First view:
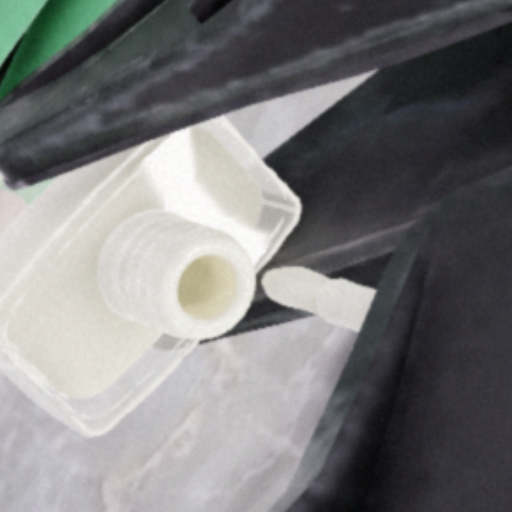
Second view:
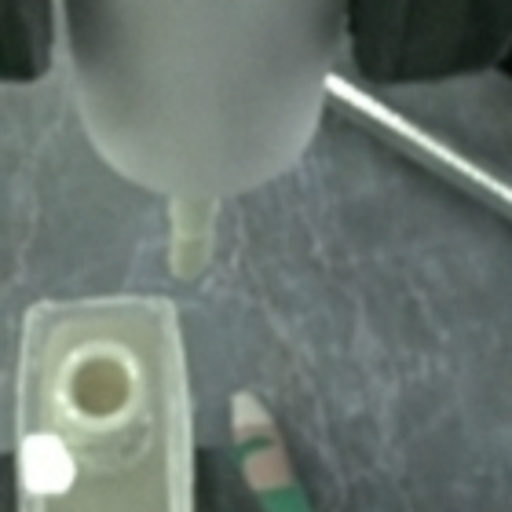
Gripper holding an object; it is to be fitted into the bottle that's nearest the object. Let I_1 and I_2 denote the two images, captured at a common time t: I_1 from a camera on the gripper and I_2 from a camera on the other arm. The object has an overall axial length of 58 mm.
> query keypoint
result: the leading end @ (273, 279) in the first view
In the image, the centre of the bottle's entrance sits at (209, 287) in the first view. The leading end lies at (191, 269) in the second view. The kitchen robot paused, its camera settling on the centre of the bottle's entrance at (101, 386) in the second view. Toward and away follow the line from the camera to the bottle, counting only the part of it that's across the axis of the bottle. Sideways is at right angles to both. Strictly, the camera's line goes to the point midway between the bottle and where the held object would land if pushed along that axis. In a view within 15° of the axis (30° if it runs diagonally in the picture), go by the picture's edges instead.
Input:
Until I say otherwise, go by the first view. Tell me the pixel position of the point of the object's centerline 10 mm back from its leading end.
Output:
(332, 299)
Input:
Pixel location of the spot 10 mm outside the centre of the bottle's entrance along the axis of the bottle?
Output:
(255, 302)
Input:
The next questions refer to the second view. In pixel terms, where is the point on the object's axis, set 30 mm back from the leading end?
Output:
(200, 66)
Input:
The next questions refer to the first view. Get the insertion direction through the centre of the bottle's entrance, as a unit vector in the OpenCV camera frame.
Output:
[-0.52, 0.00, 0.86]
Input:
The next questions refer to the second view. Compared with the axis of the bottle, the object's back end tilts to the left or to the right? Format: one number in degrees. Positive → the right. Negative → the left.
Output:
-2
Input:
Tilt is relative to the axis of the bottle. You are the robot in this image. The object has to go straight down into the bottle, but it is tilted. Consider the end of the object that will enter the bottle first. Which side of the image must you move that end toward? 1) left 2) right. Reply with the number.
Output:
1
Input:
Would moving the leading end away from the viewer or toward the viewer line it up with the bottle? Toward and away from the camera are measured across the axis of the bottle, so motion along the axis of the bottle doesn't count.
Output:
toward
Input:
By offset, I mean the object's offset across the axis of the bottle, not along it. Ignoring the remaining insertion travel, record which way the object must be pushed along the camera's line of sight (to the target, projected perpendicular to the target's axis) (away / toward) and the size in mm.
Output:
Toward, 2.2 mm
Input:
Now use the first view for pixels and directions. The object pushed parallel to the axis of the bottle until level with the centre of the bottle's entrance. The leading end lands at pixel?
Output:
(145, 240)
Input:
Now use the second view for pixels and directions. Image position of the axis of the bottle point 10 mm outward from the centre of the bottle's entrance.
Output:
(98, 356)
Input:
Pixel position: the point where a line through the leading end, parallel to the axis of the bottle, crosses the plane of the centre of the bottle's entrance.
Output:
(179, 368)
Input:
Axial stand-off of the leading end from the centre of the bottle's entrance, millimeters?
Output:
26.8 mm
